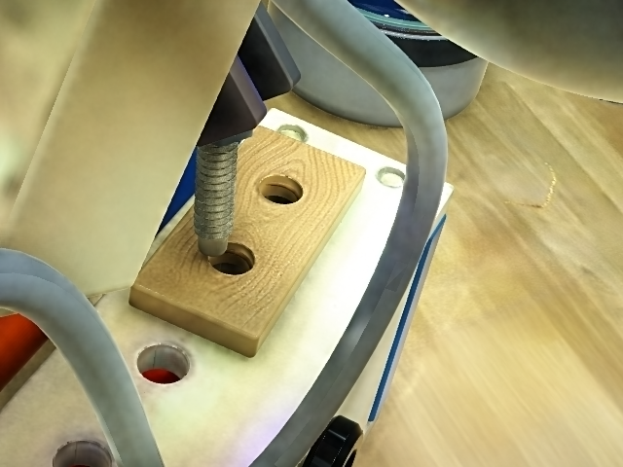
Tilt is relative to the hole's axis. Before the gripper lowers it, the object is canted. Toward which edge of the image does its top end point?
Left
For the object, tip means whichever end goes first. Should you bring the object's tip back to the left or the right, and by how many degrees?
The left, 6°
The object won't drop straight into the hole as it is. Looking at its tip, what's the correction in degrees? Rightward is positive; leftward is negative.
-6°
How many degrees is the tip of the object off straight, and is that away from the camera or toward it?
5°, toward the camera
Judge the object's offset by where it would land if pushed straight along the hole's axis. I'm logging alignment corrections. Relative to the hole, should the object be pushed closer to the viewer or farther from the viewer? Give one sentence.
It should be pushed farther from the viewer.
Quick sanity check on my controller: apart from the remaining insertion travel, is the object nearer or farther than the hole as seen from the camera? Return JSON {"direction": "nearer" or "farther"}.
{"direction": "nearer"}
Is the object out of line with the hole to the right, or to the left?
left
